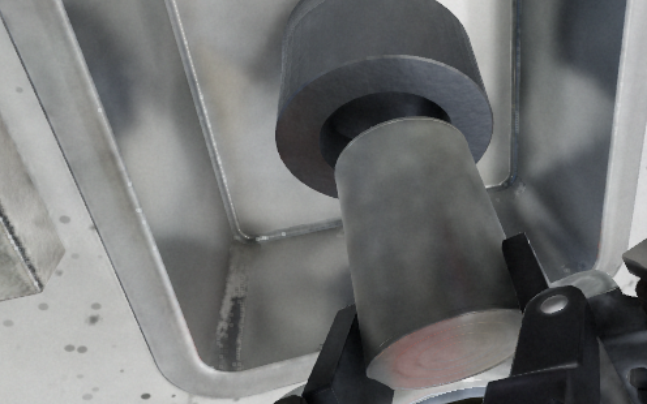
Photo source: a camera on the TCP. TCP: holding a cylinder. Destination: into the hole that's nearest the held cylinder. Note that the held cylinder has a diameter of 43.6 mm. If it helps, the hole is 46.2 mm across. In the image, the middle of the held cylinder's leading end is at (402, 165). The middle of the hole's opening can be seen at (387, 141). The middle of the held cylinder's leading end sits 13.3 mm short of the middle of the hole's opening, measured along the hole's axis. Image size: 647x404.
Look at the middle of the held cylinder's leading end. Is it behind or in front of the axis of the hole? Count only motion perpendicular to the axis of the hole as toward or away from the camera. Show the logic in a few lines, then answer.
Leading end at (402, 165), hole at (387, 141)
Gap along the axis ≈ 13.3 mm
Pushed straight in, it lands at (398, 134)
Its miss has a component of 5.6 px toward the viewer
Scale that way ≈ 1.97 px/mm
Offset = 5.6 / 1.97 = 2.8 mm
Final answer: In front
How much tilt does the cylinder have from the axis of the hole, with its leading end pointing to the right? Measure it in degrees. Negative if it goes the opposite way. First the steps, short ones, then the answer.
Leading end at (402, 165)
50 mm back along its center line: (444, 313)
If it were straight, that would be at (422, 318)
The difference has a component of 22.9 px to the right
At about 3.96 px/mm, that's 22.9 / 3.96 = 5.8 mm
Its tail end leans asin(5.8 / 50) = 7° that way, so its leading end points to the left
Final answer: -7
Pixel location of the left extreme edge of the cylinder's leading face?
(335, 179)
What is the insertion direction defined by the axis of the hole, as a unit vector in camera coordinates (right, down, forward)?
[-0.12, -0.72, 0.68]
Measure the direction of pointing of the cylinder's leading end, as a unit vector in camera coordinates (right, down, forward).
[-0.24, -0.70, 0.68]
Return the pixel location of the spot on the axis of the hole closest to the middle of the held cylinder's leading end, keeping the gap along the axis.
(390, 172)
